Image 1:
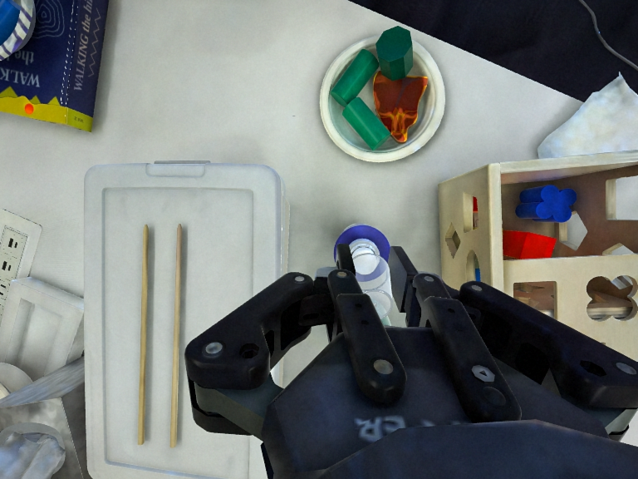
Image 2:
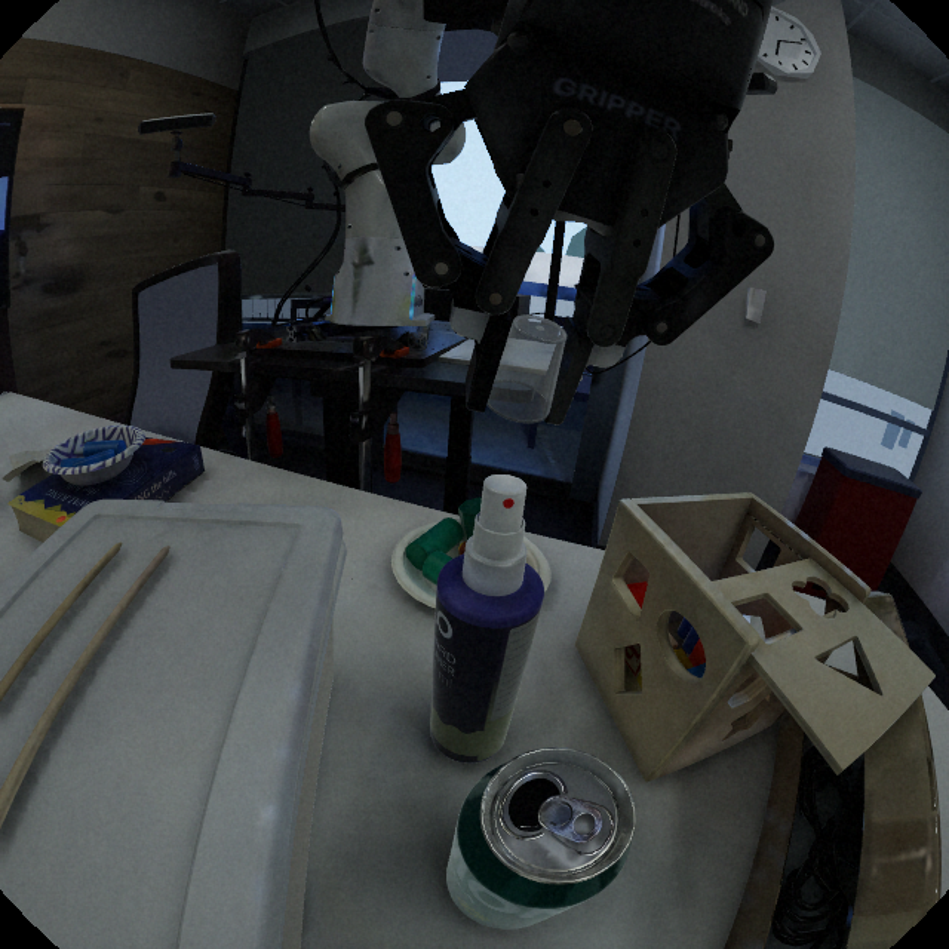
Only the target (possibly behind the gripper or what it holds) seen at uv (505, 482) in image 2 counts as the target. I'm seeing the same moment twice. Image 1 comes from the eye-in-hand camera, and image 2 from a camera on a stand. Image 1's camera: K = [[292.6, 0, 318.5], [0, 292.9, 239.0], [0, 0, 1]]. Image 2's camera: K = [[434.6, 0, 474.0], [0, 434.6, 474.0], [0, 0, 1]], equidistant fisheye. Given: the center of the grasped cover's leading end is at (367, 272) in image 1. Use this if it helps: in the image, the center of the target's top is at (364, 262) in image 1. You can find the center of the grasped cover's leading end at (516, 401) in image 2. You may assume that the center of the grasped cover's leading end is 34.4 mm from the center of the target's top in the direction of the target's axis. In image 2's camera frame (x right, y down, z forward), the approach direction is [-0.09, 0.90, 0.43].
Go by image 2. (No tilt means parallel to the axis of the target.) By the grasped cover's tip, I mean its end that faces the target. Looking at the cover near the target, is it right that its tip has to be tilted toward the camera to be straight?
Yes
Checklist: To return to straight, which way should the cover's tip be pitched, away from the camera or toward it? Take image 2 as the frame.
The tip should be pitched 19° toward the camera.
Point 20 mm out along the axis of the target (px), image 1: (365, 267)
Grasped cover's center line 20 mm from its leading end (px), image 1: (371, 292)
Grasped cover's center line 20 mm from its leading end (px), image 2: (531, 356)
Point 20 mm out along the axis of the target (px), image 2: (511, 436)
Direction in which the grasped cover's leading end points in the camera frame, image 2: [-0.20, 0.69, 0.70]
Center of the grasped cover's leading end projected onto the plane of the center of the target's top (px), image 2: (505, 483)
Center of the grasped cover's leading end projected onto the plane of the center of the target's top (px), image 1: (364, 263)
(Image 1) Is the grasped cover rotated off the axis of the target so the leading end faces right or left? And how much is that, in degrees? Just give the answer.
4 degrees left
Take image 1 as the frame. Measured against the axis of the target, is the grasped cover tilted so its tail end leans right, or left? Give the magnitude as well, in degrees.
4 degrees right
